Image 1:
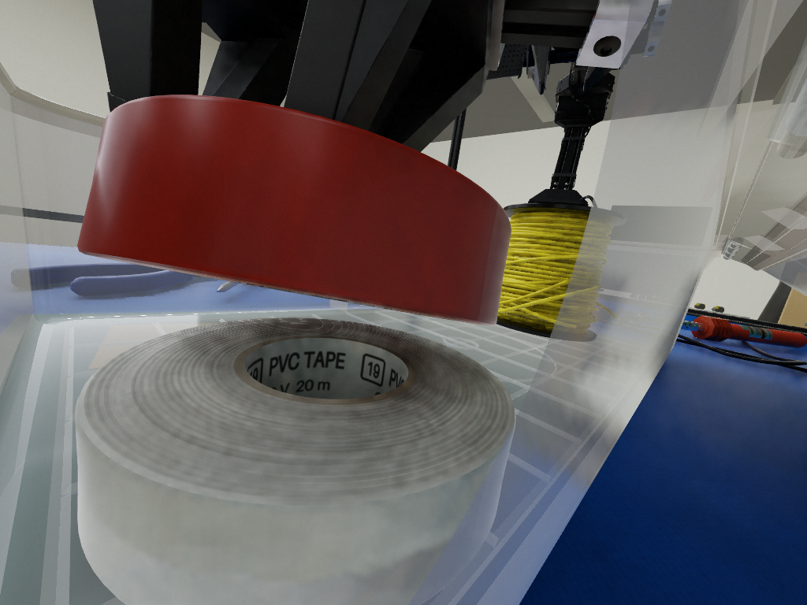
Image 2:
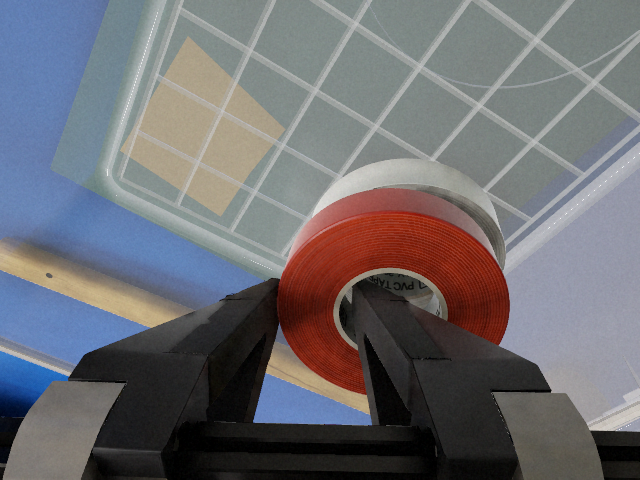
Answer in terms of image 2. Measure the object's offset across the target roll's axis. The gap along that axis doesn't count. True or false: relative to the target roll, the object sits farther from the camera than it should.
False
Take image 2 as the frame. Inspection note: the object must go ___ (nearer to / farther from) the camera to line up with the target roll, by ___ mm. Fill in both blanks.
Farther from, 3.5 mm
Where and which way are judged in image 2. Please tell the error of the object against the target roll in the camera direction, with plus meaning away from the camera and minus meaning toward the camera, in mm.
-3.5 mm
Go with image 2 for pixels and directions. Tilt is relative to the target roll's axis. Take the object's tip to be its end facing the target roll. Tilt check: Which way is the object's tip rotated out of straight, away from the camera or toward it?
The tip is rotated 11° away from the camera.
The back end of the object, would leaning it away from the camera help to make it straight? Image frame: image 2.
Yes
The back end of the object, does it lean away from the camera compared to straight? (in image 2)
No
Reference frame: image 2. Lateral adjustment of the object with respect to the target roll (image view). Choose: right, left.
Right
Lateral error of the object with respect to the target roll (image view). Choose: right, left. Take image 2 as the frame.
Left
